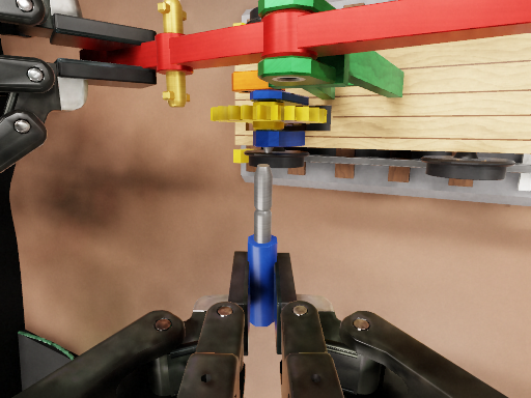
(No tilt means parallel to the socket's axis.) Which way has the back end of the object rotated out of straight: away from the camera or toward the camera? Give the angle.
Away from the camera, 10.9°
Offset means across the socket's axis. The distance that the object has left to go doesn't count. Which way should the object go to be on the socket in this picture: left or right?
right
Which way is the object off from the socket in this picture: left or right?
left
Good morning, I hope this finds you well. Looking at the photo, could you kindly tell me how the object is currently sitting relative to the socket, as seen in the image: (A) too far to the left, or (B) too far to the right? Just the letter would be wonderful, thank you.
A
